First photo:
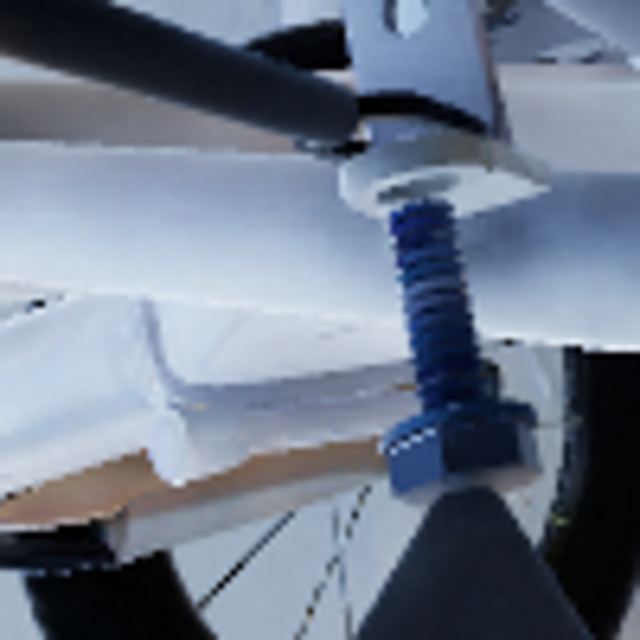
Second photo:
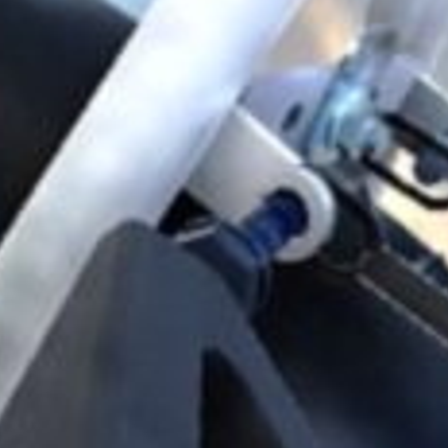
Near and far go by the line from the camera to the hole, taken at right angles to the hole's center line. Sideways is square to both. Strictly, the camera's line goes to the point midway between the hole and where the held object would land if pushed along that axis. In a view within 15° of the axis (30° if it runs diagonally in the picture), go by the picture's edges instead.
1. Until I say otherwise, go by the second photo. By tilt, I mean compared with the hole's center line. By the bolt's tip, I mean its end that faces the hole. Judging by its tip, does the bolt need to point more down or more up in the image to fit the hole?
down
